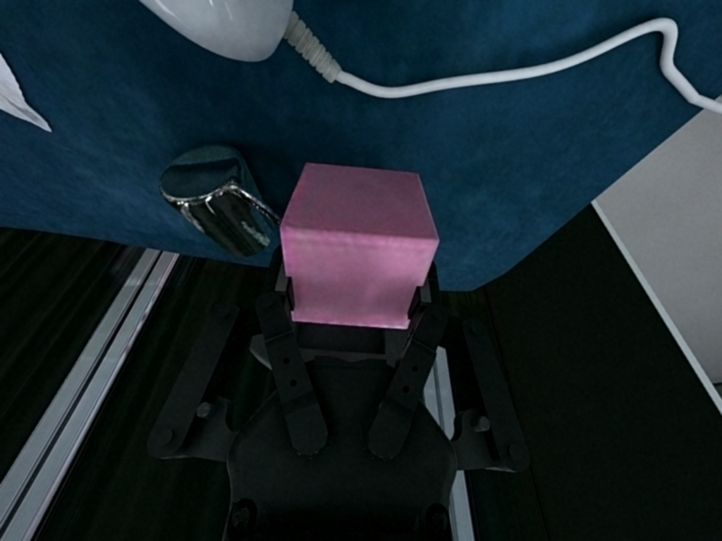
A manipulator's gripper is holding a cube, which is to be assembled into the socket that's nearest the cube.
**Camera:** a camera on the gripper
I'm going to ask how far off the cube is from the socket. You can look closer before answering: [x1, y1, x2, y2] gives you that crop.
[220, 160, 510, 450]
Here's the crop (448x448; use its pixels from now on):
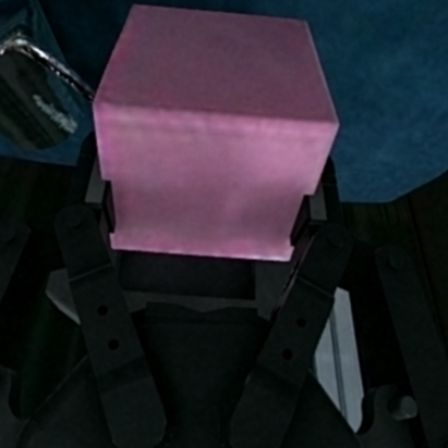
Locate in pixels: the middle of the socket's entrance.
(189, 230)
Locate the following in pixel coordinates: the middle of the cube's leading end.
(204, 192)
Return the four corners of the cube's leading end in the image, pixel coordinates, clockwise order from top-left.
(137, 137), (274, 148), (289, 261), (111, 250)
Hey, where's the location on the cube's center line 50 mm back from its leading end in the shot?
(215, 100)
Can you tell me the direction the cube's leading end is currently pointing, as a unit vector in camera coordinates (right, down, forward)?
[-0.10, 0.72, 0.69]
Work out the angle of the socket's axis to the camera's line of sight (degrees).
25 deg
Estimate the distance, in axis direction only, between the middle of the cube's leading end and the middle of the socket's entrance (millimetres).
40 mm
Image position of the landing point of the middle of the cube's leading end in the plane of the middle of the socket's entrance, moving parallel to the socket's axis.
(199, 230)
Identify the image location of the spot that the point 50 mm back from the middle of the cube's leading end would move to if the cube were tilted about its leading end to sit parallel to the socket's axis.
(213, 120)
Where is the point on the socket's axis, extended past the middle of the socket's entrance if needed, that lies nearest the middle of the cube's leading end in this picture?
(192, 192)
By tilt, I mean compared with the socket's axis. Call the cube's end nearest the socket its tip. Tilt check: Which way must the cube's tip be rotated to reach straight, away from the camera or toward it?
The tip must be rotated 13° away from the camera.
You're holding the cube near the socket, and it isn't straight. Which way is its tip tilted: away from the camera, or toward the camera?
toward
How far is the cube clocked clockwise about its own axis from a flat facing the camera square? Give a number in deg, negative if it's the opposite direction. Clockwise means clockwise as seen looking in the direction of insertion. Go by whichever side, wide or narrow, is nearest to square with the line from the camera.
-3
